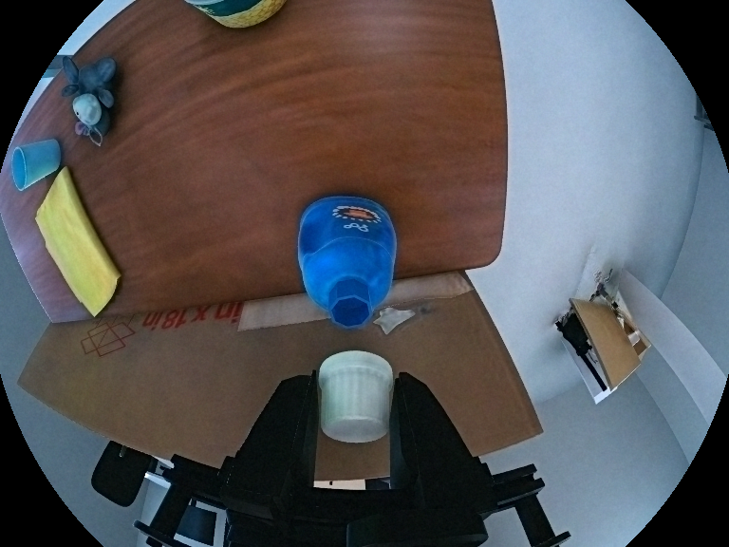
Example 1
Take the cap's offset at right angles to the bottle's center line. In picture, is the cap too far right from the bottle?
Yes
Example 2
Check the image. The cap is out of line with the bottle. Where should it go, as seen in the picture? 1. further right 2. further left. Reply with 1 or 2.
2
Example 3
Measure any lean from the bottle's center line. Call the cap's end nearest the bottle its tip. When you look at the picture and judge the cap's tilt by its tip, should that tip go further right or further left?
The tip should go further left.
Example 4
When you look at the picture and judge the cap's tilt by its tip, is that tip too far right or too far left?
The tip is too far right.
